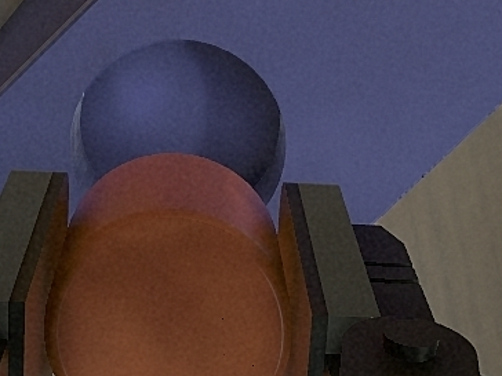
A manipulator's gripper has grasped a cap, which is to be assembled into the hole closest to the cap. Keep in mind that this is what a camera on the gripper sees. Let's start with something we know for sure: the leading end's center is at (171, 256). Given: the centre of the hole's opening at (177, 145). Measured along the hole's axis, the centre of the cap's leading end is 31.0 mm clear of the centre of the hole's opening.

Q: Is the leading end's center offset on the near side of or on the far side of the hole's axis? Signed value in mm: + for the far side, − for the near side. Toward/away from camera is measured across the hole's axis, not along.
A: +6.7

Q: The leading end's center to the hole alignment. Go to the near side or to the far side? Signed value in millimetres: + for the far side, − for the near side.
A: -6.7
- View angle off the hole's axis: 14.1°
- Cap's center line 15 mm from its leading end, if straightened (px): (168, 300)
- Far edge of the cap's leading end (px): (163, 358)
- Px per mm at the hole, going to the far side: 6.5

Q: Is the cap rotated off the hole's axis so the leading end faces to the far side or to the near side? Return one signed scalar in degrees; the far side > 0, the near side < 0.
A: -0.6
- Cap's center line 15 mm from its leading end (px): (169, 301)
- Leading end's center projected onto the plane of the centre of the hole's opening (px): (176, 189)
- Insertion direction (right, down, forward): [0.01, -0.14, 0.99]

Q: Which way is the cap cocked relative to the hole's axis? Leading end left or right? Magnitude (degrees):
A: 0.6° left
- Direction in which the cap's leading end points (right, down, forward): [0.00, -0.15, 0.99]
